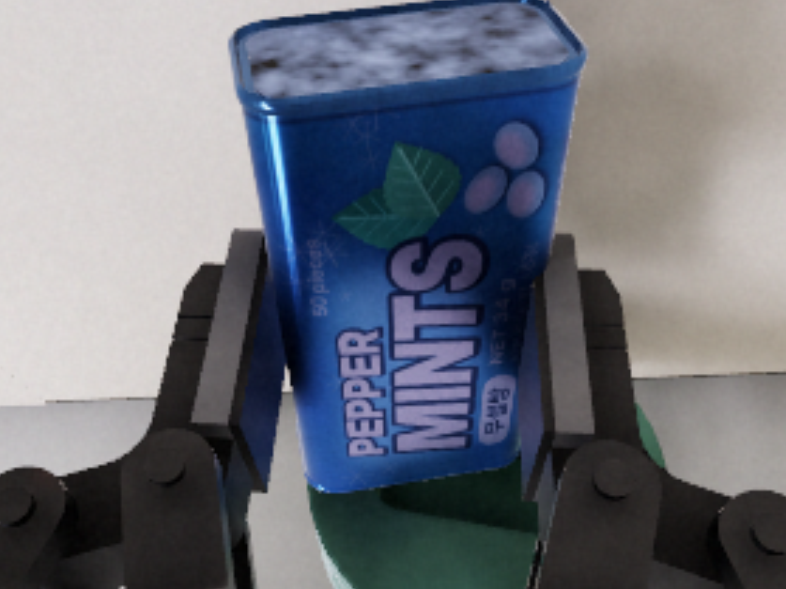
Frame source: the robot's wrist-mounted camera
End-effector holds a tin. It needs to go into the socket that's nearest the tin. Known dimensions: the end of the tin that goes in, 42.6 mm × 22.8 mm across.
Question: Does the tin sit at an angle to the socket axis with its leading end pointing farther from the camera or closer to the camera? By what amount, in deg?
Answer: 10° closer
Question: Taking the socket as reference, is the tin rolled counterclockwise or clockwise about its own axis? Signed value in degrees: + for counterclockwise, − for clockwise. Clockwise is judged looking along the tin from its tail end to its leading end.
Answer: 22
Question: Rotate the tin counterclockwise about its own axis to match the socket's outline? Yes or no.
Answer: no
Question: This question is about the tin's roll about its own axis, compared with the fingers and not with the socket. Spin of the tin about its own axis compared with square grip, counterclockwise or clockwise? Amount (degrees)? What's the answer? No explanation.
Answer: 14° counterclockwise
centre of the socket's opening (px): (486,466)
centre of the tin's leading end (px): (406,435)
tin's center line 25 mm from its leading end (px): (408,345)
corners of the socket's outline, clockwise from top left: (391,397), (600,430), (592,544), (366,504)
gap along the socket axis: 13.1 mm
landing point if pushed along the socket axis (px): (406,465)
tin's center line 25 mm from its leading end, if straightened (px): (407,364)
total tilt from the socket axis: 10°
